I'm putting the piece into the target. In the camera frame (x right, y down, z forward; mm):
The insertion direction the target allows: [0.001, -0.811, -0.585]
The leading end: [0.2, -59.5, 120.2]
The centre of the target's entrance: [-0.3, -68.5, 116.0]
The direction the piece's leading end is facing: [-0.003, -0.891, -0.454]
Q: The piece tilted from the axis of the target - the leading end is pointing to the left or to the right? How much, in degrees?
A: 0 degrees
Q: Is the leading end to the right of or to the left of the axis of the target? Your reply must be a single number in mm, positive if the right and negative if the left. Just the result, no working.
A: 0.5
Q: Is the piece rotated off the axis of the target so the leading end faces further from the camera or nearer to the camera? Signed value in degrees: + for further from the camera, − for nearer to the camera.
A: 9
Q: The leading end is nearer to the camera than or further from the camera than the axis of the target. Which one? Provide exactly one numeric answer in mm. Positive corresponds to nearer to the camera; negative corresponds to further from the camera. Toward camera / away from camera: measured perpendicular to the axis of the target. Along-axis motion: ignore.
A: 1.9
